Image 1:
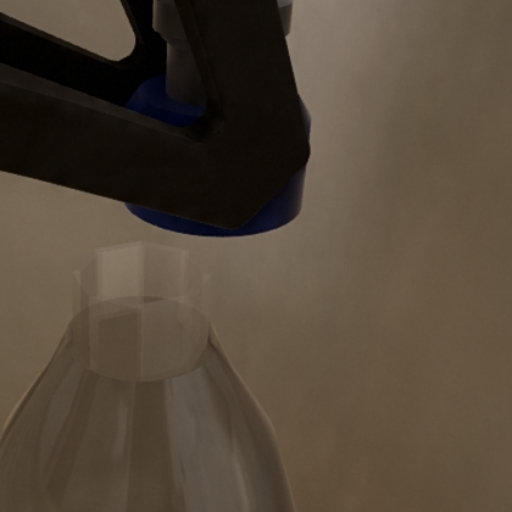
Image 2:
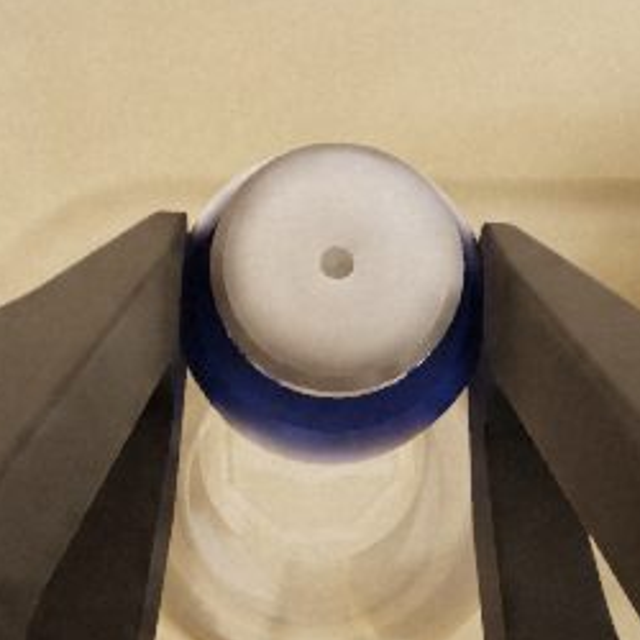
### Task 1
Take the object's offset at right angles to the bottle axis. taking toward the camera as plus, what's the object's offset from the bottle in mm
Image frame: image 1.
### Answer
-2 mm
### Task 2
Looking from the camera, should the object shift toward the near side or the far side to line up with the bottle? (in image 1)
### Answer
Near side
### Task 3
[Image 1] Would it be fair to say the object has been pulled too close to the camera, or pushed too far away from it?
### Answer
pushed
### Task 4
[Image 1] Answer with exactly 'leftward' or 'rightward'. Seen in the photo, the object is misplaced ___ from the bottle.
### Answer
rightward
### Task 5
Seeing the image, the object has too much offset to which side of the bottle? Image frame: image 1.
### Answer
The right
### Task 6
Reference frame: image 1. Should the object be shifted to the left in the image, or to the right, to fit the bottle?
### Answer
It should be shifted to the left.
